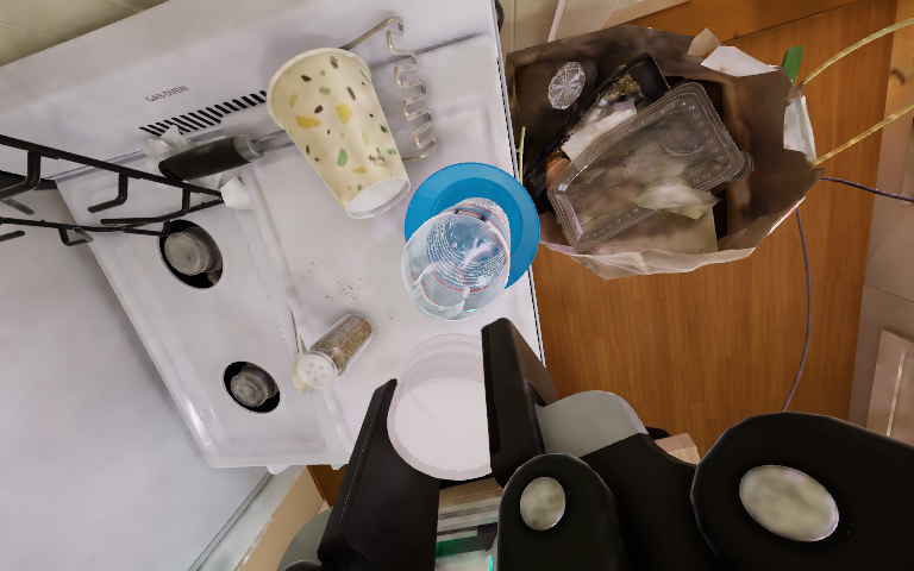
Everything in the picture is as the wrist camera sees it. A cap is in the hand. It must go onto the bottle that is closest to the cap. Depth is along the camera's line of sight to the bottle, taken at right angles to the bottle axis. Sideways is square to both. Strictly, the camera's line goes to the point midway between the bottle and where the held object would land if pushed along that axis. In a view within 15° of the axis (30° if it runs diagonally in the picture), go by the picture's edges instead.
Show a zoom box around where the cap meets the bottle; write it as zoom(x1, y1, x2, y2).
zoom(330, 200, 640, 510)
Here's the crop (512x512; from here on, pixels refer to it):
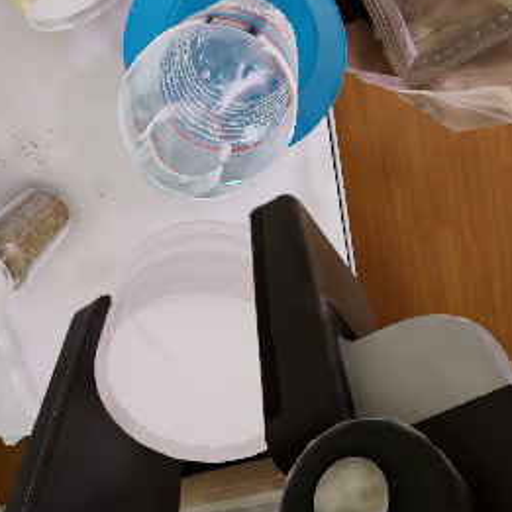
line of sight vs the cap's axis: 38°
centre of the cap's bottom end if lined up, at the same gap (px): (83, 324)
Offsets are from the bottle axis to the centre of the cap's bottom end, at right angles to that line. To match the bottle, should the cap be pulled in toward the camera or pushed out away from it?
Pushed out
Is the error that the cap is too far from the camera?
No
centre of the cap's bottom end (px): (209, 306)
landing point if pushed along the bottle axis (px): (251, 143)
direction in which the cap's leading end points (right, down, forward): [0.06, -0.35, 0.93]
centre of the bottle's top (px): (179, 159)
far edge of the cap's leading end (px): (176, 377)
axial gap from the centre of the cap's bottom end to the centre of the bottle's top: 71.0 mm
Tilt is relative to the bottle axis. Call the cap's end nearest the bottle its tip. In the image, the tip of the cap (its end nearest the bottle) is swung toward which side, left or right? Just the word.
left
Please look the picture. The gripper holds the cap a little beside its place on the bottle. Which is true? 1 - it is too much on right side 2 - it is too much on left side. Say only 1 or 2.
1
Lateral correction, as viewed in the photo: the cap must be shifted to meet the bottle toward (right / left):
Left
